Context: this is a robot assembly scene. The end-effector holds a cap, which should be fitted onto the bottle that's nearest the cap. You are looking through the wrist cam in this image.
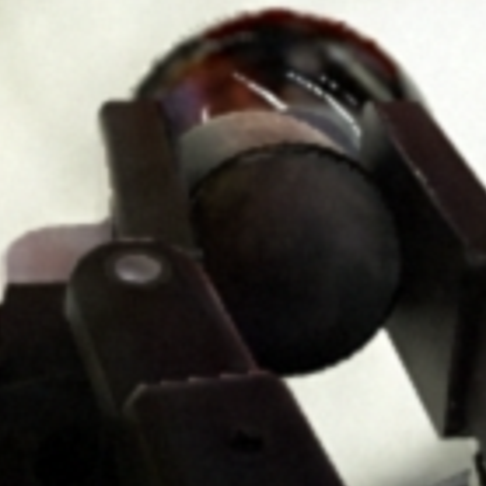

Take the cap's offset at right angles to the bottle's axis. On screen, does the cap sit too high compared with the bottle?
No

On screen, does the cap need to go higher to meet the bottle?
Yes

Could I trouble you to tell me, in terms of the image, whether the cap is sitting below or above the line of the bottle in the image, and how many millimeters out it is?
Below, 2 mm

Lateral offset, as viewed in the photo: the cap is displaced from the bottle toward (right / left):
Left

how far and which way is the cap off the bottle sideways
7 mm left

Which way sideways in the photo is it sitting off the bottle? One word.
left

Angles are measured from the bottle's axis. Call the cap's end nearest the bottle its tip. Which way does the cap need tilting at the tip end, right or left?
Right

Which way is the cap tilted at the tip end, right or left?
Left

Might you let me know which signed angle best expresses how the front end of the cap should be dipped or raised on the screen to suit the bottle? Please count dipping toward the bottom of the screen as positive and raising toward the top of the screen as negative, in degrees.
+10.0°

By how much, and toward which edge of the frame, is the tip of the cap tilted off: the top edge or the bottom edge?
10.0° toward the top edge

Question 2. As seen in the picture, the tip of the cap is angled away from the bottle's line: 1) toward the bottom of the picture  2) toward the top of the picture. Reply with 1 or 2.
2
